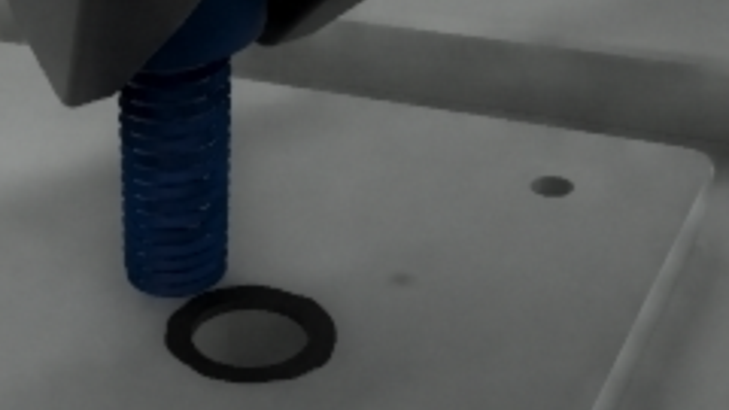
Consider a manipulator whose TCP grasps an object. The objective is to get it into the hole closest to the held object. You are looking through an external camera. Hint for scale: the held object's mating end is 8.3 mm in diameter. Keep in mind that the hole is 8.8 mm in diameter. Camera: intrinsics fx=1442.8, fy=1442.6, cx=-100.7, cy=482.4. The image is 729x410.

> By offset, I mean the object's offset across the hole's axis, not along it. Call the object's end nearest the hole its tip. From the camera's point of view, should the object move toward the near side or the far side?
Toward the near side.
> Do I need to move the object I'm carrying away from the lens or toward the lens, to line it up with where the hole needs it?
I need to move it toward the lens.
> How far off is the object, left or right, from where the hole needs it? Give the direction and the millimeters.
5.8 mm left
